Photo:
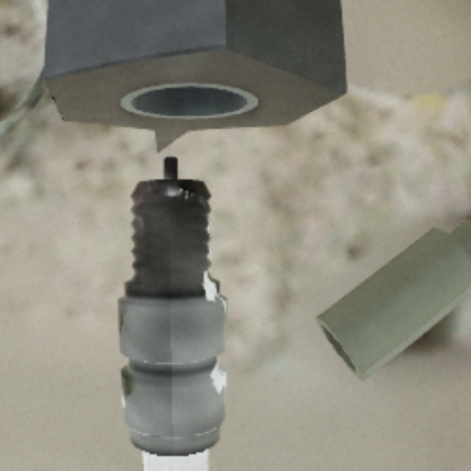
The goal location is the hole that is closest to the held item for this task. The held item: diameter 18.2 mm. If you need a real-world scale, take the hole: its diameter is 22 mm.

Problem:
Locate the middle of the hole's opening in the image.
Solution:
[189, 103]
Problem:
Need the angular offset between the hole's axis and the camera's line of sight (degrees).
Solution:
75
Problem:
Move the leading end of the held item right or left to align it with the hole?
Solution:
Right
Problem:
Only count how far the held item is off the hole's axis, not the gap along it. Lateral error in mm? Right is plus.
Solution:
-3 mm
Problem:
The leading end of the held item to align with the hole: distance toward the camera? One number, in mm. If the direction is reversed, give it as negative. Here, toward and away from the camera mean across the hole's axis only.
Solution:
-12
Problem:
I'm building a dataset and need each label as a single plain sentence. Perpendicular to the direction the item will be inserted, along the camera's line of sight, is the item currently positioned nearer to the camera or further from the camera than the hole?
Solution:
It is positioned nearer to the camera.
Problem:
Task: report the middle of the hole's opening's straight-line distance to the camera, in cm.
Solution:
9.2 cm
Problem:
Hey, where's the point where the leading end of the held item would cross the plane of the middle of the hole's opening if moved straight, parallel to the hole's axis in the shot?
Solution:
[170, 85]
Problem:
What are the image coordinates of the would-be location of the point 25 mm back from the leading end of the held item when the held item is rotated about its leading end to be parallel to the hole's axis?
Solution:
[172, 305]
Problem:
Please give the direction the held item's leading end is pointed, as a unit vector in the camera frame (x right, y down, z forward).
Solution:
[0.00, -0.98, -0.20]
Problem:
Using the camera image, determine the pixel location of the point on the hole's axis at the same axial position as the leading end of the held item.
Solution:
[189, 164]
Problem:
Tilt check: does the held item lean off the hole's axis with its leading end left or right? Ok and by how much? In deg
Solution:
0 deg
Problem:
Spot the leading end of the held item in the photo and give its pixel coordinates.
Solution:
[170, 155]
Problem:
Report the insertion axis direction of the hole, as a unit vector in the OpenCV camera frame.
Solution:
[-0.01, -0.98, -0.20]
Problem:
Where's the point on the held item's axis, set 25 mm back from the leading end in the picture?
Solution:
[172, 305]
